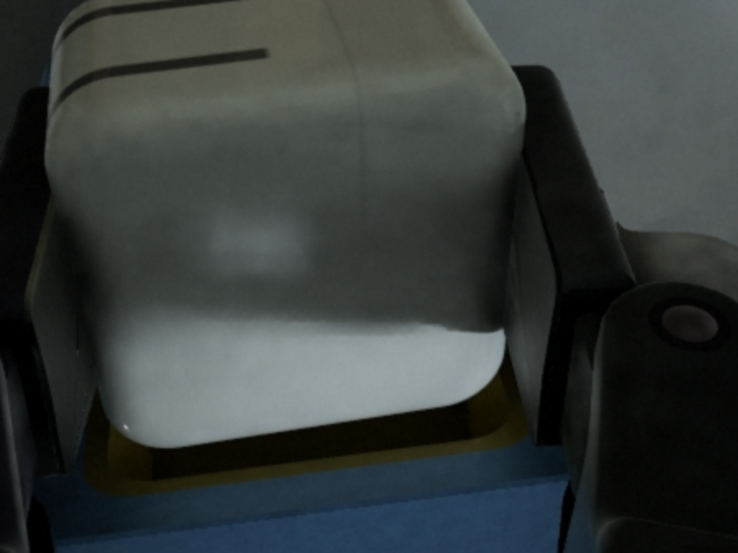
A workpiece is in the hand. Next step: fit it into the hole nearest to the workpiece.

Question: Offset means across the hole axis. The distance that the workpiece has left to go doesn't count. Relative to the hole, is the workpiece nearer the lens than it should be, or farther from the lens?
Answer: Nearer
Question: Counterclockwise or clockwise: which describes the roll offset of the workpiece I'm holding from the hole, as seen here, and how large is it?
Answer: Counterclockwise, 4°.
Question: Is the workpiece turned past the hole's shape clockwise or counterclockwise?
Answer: counterclockwise
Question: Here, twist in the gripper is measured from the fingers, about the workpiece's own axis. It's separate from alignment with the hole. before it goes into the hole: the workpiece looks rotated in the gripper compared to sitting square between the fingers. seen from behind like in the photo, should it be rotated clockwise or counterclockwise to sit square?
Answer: clockwise
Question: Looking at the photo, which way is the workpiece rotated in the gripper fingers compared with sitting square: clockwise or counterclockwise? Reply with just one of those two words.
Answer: counterclockwise
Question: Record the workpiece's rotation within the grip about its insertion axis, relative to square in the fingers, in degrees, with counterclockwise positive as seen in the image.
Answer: +7°
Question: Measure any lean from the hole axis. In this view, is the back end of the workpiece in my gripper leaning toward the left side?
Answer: No
